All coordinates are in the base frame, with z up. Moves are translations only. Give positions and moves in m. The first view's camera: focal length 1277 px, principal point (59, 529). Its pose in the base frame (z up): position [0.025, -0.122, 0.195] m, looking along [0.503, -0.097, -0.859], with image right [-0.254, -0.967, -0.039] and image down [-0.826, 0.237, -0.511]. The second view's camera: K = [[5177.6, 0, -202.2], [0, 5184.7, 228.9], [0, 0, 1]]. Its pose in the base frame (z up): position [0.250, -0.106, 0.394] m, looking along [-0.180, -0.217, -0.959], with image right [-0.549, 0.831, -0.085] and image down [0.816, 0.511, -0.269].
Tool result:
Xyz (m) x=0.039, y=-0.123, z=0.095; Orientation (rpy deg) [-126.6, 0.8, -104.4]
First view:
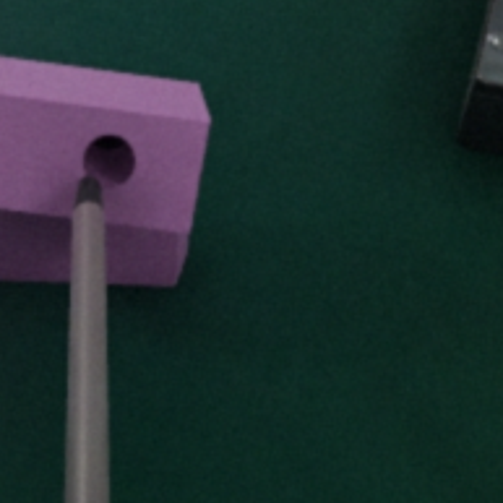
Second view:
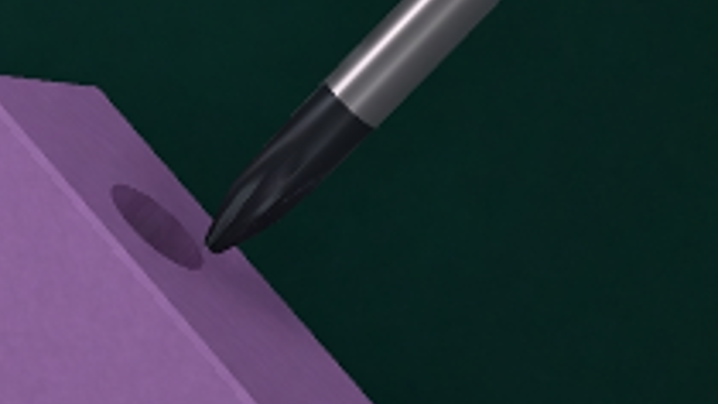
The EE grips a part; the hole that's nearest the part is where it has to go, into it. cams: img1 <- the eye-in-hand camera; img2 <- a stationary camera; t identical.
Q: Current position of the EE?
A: x=0.039, y=-0.123, z=0.095
